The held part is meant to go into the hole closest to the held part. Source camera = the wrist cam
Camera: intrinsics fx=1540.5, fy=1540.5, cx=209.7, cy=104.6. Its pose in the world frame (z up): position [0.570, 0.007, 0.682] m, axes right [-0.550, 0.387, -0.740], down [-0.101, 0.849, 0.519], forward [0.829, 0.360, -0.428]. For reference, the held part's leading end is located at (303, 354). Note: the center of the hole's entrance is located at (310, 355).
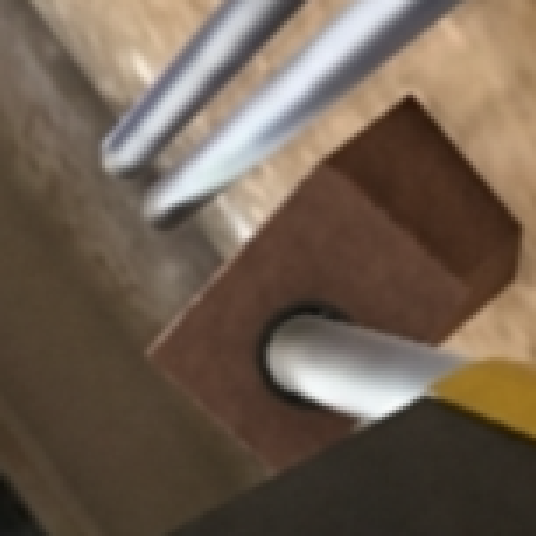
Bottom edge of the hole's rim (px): (311, 401)
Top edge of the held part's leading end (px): (305, 313)
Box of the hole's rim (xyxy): [265, 309, 356, 401]
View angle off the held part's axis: 26°
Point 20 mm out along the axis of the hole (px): (326, 359)
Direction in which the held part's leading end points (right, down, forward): [-0.36, 0.01, 0.93]
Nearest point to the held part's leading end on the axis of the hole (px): (318, 357)
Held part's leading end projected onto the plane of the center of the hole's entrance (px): (296, 352)
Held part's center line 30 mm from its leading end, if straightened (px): (328, 360)
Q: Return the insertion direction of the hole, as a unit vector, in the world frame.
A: [0.83, 0.45, -0.33]
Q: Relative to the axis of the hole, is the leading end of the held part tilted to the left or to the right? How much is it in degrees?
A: Left, 19°
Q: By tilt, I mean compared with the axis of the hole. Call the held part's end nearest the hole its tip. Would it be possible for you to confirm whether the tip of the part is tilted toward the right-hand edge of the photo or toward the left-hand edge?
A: It is tilted toward the left-hand edge.
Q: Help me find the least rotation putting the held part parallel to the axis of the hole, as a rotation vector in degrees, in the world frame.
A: [-1, 13, 16]
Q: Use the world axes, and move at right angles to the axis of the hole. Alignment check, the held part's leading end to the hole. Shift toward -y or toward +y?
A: +y
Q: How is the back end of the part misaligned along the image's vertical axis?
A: Tilted down
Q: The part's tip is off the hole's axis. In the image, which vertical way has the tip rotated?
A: Up
